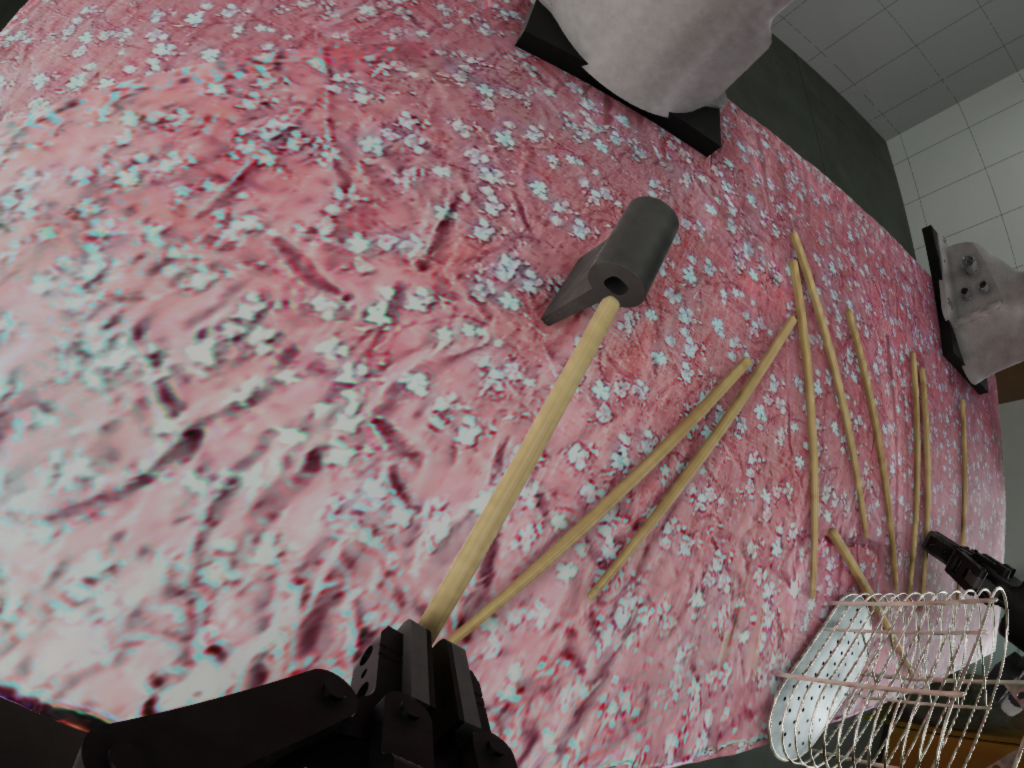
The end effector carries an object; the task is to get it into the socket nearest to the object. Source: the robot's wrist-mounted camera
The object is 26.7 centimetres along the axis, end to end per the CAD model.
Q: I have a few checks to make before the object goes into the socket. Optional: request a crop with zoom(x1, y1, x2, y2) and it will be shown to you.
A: zoom(560, 230, 700, 370)
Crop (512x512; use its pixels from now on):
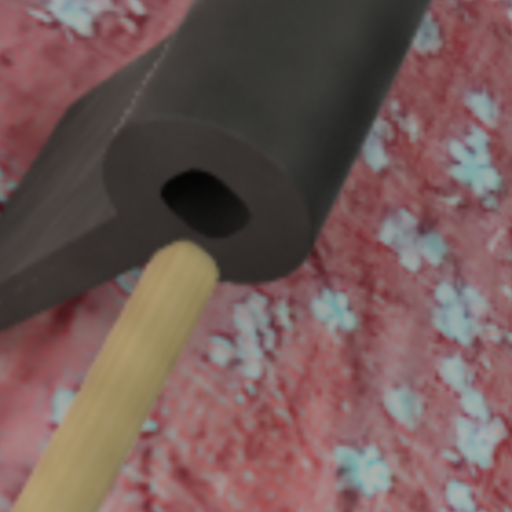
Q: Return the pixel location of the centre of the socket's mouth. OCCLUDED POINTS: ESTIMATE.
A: (205, 204)
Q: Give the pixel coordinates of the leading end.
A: (192, 255)
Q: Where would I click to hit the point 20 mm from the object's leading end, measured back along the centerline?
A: (118, 393)
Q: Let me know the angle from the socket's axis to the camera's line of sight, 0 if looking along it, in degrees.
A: 51
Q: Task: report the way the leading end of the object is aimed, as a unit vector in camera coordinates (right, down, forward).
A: [0.47, -0.78, 0.41]
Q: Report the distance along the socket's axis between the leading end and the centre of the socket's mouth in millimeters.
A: 17.8 mm
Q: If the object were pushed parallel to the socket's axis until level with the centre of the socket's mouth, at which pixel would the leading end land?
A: (252, 144)
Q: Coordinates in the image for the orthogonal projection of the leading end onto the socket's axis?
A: (146, 312)
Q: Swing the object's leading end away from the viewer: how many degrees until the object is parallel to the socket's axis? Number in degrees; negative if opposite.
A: 0
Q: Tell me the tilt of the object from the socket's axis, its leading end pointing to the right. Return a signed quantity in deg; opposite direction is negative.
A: 0
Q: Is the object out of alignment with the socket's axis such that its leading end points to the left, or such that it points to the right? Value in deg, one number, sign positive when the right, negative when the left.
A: 0
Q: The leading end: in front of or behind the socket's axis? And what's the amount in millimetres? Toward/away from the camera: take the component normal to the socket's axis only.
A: 13.7 mm in front
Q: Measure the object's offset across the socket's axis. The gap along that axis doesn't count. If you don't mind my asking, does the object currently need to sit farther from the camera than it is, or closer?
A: farther
